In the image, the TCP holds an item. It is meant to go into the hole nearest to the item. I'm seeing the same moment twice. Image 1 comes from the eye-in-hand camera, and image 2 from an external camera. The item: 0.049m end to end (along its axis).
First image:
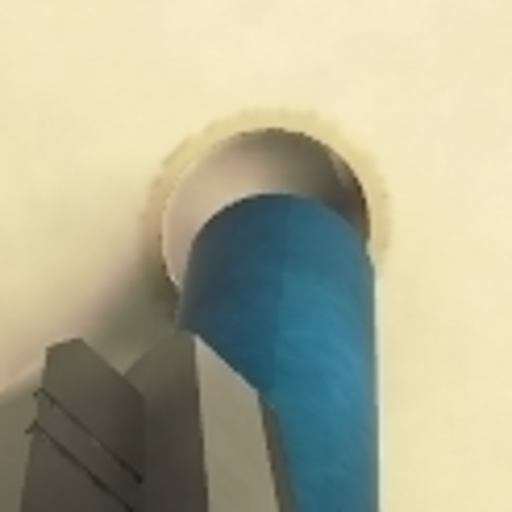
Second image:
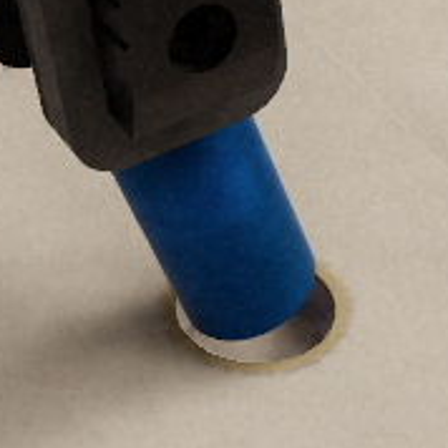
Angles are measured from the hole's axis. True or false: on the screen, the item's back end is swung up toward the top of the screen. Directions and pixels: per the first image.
False
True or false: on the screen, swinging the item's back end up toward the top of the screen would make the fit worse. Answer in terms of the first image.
False
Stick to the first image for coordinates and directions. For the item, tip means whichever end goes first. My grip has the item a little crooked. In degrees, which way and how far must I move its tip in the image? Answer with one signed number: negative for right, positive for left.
16°
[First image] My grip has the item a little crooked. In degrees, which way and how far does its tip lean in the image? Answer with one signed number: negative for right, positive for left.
-16°
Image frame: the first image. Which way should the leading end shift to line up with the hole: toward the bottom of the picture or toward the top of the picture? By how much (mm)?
up, 2.3 mm
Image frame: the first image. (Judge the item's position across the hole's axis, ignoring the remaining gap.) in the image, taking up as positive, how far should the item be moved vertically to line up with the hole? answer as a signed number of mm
+2.3 mm
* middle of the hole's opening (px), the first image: (266, 231)
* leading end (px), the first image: (280, 276)
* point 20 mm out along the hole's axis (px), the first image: (330, 313)
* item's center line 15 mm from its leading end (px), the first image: (270, 377)
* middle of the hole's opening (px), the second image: (255, 305)
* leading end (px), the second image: (251, 287)
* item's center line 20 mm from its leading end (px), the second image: (192, 164)
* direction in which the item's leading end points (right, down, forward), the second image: [0.35, 0.67, 0.66]
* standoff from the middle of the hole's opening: 4.9 mm
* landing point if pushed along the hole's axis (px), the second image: (250, 319)
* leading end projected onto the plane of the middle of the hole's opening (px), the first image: (266, 257)
